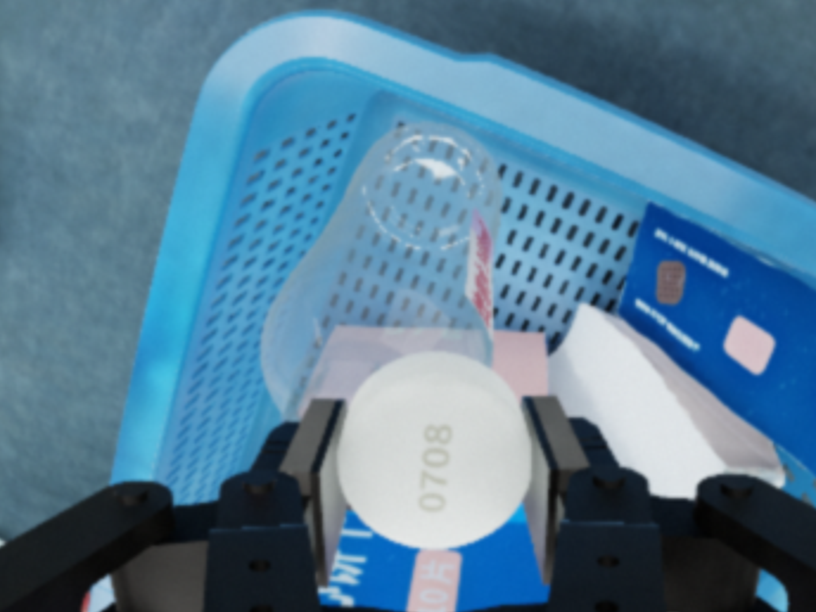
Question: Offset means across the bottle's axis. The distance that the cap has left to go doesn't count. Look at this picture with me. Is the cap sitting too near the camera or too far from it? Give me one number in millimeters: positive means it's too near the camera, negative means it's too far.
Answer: +12.9 mm
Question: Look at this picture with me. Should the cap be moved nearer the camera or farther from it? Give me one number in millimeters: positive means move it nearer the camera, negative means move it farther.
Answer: -12.9 mm
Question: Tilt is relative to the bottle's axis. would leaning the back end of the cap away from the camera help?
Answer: yes
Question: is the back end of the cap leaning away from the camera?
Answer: no
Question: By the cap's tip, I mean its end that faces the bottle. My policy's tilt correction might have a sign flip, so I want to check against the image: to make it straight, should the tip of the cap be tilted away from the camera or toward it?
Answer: The tip should be tilted toward the camera.
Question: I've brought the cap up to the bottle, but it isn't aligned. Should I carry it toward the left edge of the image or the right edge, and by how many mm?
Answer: The left edge, 17.0 mm
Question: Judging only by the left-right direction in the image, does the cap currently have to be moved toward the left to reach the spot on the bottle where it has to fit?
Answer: Yes
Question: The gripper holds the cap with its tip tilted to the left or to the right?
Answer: The tip is tilted to the left.
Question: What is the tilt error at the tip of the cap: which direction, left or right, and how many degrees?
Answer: Left, 3°
